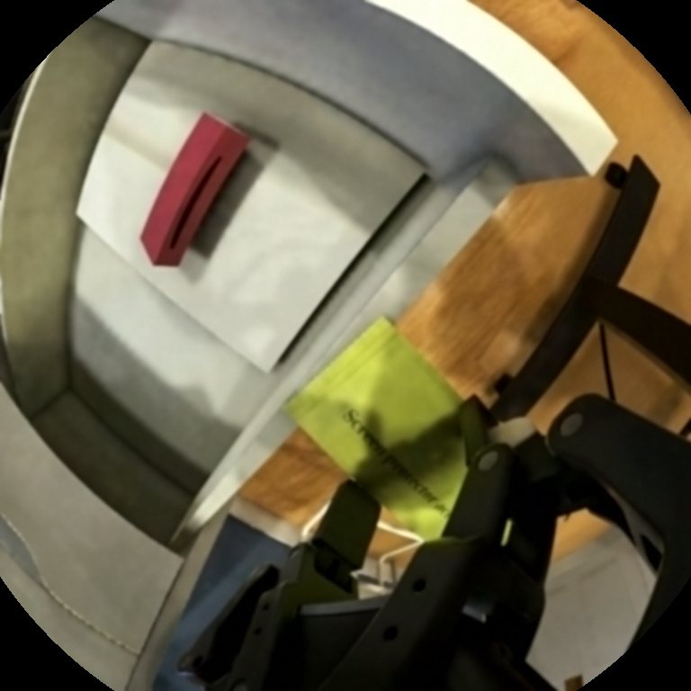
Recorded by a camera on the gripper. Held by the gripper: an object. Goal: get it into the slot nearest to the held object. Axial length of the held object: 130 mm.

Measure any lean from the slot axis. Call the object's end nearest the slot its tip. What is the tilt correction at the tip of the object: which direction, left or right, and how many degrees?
Right, 3°

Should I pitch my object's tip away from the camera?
Yes.
